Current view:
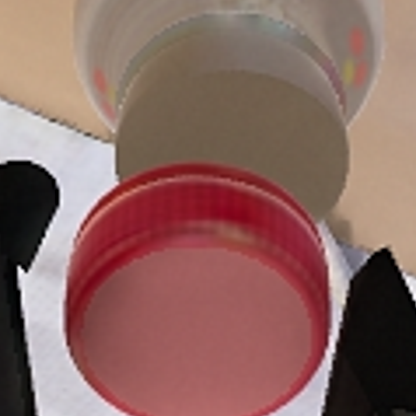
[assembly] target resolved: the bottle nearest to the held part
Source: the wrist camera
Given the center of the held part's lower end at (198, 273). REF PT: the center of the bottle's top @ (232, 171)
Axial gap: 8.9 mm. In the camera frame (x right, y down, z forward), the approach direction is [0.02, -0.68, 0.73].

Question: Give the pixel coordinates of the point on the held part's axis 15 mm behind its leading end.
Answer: (197, 331)

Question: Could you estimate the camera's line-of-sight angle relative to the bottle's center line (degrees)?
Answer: 38°

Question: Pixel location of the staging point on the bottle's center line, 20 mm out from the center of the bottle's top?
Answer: (234, 258)

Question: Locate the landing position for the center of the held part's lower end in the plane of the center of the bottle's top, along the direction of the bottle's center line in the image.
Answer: (199, 235)

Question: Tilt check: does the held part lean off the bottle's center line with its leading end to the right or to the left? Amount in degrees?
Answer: 0°

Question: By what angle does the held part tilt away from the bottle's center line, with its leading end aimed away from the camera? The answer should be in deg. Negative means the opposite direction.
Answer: 9

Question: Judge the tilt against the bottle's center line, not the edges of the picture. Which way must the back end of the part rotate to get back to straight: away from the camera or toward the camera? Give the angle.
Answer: Away from the camera, 9°

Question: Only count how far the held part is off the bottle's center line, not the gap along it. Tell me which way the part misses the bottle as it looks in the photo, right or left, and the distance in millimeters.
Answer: Left, 5.4 millimeters

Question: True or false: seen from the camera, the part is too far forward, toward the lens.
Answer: False

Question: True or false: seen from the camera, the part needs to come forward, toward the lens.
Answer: True
